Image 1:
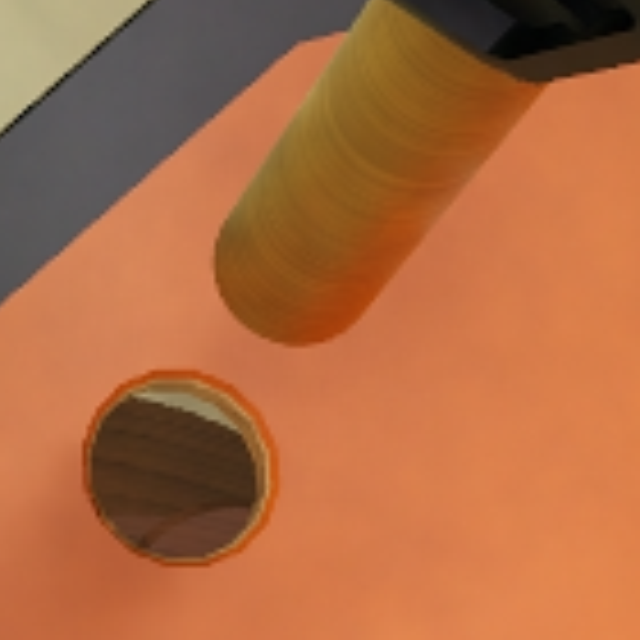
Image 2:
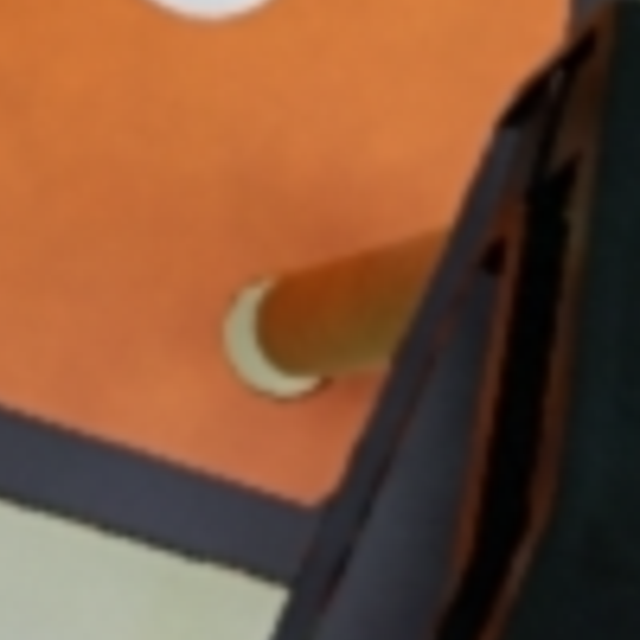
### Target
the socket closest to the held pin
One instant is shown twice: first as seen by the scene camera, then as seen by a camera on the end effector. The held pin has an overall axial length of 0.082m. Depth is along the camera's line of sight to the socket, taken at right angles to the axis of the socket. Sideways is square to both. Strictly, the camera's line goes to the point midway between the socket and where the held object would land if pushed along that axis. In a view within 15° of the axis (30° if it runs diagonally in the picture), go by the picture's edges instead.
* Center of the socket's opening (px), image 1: (181, 467)
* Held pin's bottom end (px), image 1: (288, 274)
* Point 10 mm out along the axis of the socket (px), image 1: (231, 421)
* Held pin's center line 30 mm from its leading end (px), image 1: (427, 83)
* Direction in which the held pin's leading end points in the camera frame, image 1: [-0.13, 0.23, 0.96]
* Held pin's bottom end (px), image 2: (299, 327)
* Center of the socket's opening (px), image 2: (284, 336)
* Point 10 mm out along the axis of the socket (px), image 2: (315, 318)
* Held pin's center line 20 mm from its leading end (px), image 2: (385, 306)
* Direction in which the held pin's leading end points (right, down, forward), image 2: [-0.30, 0.06, 0.95]
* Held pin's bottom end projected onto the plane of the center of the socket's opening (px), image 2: (235, 363)
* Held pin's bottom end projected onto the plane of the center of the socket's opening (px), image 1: (179, 380)
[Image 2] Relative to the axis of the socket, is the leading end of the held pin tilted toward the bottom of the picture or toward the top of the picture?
Up
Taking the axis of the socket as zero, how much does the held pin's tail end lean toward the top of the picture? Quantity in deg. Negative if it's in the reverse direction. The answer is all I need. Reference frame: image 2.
-4.6
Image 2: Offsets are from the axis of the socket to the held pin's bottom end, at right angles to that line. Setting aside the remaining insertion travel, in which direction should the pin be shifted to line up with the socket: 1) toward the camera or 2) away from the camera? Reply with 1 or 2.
2
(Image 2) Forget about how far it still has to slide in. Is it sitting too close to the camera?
Yes
